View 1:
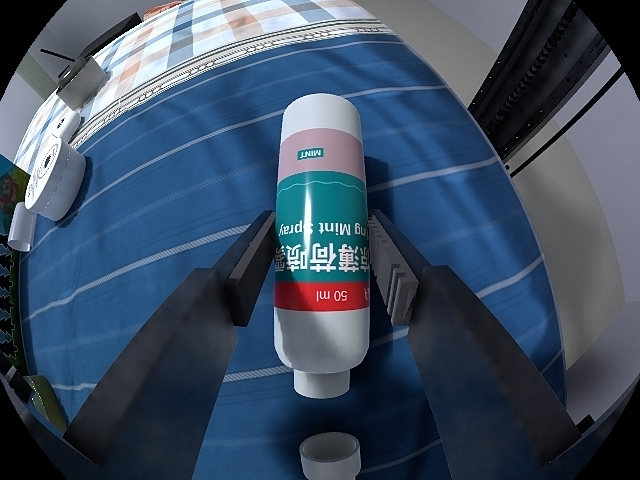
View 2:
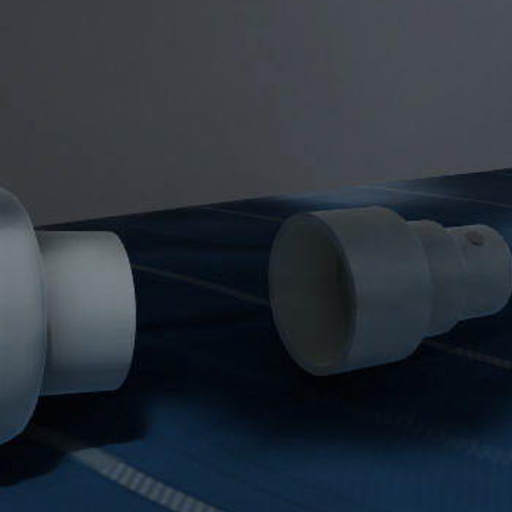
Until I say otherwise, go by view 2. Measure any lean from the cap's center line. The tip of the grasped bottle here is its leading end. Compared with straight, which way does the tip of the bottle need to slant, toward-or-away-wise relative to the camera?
Away from the camera
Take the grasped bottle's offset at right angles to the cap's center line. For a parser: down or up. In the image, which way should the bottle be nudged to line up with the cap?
down
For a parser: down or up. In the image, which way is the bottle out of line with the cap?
up
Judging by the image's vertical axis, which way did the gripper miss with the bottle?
Up
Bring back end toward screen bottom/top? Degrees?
Toward screen bottom, 6°
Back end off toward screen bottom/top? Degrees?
Toward screen top, 6°
